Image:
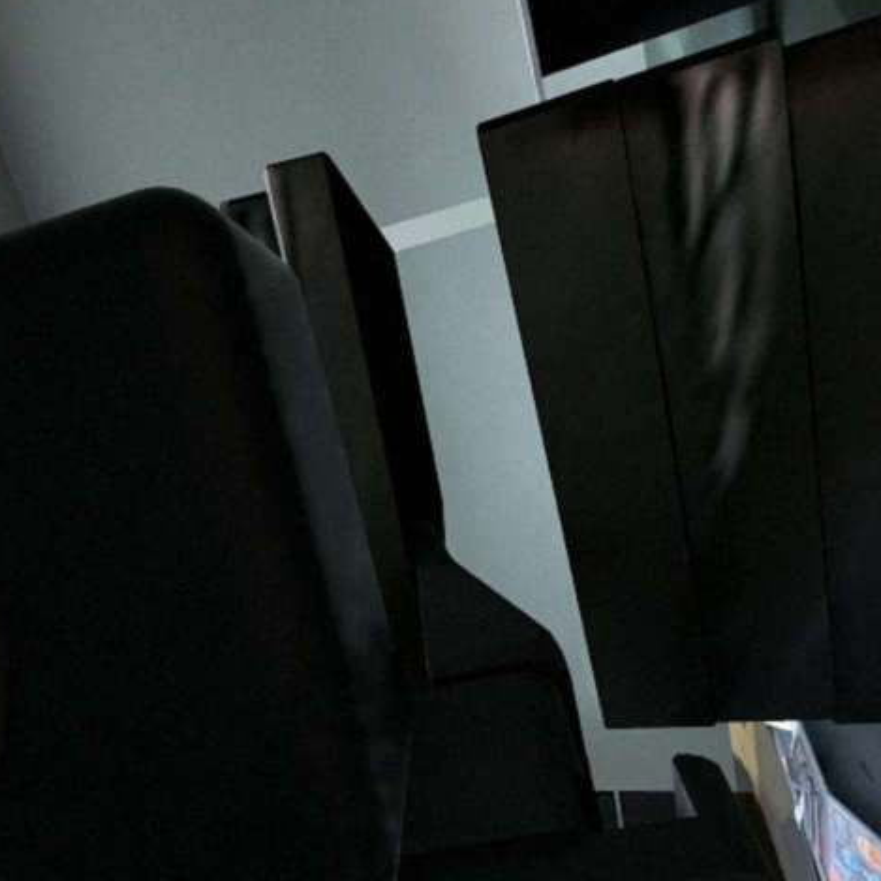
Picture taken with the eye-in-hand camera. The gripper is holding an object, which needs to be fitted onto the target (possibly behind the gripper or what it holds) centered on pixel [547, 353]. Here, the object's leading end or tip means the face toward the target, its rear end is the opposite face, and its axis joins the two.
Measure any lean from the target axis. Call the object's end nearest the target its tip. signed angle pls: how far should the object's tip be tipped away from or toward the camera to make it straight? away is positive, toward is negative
-11°

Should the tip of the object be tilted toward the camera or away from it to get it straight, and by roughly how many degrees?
Toward the camera, 11°

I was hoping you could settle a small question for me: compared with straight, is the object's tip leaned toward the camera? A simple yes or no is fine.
No

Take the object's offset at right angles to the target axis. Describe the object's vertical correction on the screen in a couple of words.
Move it up

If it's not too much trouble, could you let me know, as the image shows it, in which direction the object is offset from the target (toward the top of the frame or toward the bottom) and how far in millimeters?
Toward the bottom of the frame, 14.0 mm
